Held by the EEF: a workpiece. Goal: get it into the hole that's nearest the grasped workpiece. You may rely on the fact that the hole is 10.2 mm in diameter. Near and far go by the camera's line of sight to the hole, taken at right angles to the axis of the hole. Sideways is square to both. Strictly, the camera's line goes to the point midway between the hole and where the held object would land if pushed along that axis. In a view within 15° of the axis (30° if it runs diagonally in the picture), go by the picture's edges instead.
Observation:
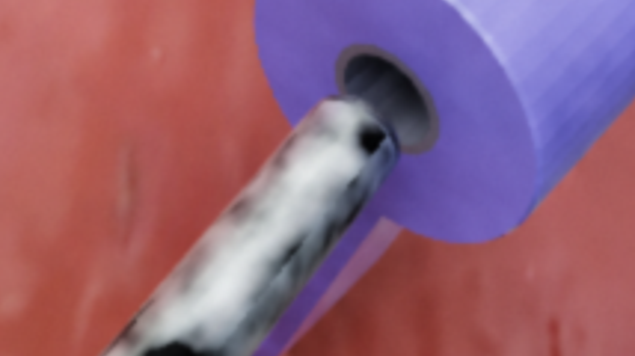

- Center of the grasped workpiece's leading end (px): (363, 126)
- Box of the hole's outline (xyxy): [344, 54, 429, 144]
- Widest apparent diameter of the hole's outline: 110 px
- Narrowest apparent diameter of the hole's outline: 62 px
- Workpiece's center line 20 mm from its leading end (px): (234, 285)
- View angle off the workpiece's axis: 56 degrees
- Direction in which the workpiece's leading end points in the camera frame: [0.51, -0.59, 0.62]
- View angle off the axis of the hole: 55 degrees
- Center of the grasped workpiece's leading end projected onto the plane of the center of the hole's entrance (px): (396, 97)
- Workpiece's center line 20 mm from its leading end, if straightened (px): (211, 263)

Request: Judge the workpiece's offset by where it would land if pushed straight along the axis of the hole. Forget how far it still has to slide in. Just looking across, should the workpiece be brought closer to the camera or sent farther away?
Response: farther away

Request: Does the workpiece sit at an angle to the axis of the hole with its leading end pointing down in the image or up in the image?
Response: Up
